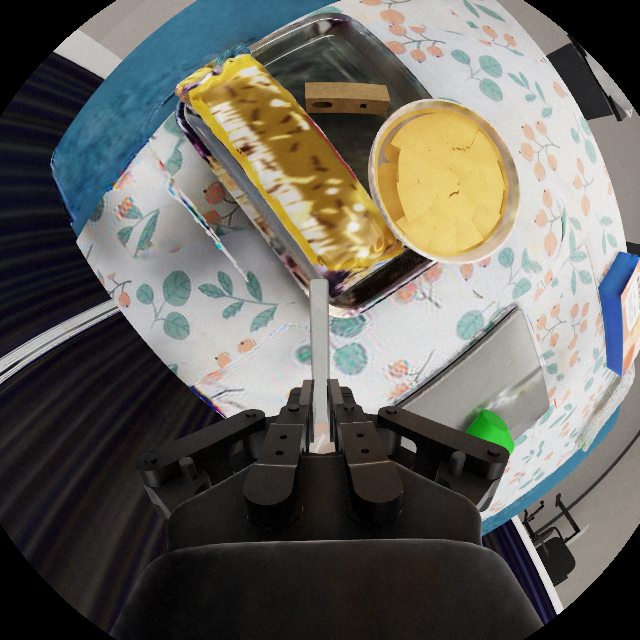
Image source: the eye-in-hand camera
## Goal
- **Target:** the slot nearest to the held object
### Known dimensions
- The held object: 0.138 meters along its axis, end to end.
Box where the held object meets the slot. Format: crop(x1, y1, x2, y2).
crop(150, 0, 510, 360)
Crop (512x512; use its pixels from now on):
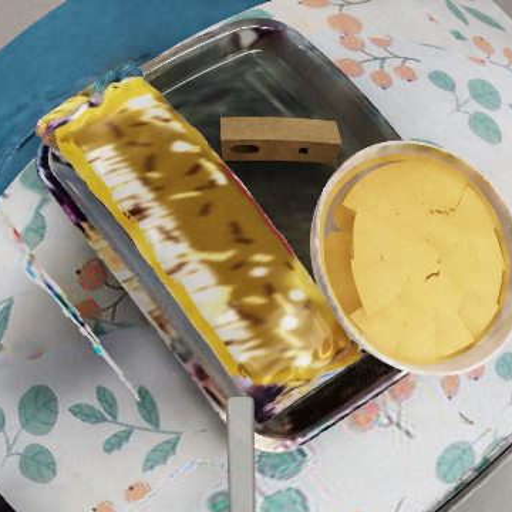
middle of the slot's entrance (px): (245, 149)
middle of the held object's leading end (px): (239, 395)
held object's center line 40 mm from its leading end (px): (241, 490)
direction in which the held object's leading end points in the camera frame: [-0.02, -1.00, 0.07]
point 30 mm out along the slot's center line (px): (248, 190)
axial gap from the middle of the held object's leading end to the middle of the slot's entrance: 131.4 mm
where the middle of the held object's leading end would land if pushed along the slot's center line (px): (229, 157)
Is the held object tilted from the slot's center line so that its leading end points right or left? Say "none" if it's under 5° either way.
none
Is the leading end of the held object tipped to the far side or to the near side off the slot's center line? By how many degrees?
far side, 6°
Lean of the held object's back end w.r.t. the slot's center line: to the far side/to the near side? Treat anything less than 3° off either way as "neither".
near side
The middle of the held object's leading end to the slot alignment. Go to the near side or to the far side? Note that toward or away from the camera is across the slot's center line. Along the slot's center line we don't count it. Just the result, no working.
near side
